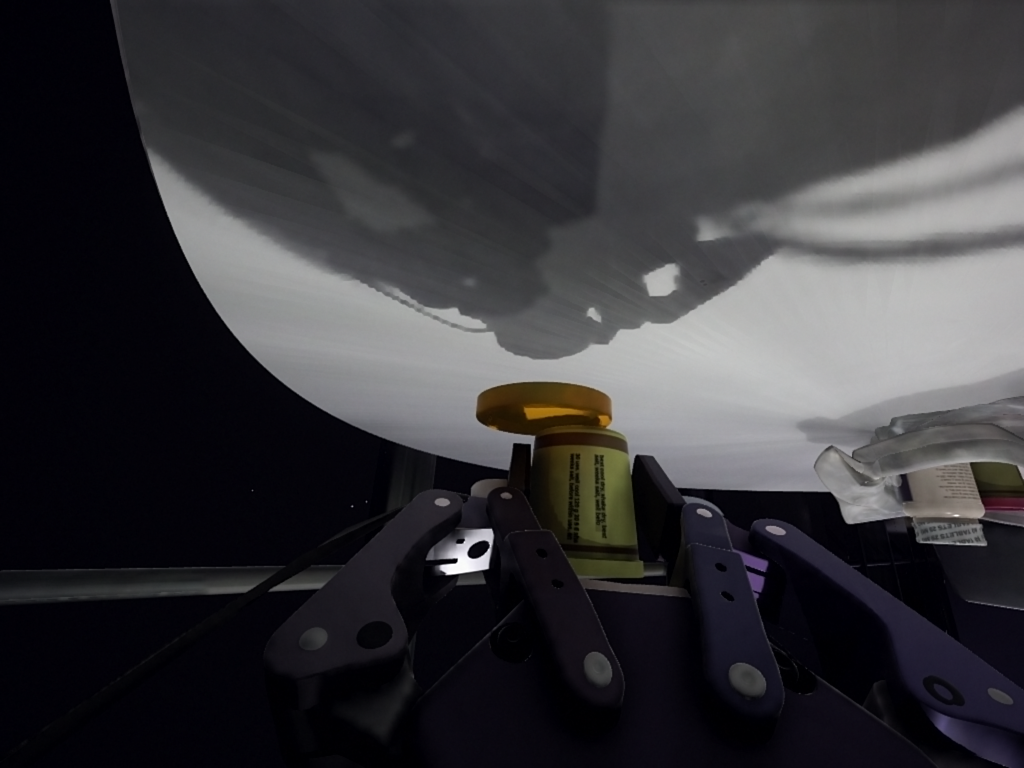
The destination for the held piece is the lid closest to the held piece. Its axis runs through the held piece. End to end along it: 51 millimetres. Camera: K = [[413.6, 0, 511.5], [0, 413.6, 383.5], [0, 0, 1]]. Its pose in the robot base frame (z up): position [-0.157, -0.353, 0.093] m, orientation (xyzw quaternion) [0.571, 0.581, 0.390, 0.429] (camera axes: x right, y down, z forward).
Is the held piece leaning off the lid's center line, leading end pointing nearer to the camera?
no

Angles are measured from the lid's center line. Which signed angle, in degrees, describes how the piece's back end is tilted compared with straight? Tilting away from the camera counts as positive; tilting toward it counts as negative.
-2°

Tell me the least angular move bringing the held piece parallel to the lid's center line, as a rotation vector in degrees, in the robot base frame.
[-1, 2, 0]

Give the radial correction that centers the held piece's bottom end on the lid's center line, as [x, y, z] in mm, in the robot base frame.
[-18.0, -16.3, 0.0]

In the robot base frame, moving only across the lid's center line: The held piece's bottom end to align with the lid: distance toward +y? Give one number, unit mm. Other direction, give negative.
-16

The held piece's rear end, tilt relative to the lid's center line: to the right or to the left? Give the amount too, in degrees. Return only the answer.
0°

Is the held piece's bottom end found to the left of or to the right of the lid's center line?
right

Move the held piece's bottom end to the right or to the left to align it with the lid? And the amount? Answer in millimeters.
left, 15 mm

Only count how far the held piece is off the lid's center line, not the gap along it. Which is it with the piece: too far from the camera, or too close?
Too far from the camera, 19 mm.

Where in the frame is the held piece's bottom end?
(580, 436)

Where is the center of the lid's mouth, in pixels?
(543, 422)

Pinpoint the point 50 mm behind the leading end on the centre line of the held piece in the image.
(579, 568)

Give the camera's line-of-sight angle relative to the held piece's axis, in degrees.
76°

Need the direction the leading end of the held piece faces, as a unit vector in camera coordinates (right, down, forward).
[0.07, -0.93, 0.36]

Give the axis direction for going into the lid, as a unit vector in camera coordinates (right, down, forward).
[0.05, -0.94, 0.33]

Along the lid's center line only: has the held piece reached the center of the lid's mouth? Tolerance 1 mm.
yes

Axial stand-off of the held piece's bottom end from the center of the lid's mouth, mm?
1 mm

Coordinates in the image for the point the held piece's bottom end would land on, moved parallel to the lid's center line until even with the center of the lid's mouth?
(580, 434)

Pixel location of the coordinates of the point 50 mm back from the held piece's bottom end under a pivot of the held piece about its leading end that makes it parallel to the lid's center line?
(580, 568)

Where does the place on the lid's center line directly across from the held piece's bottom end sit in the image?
(543, 424)
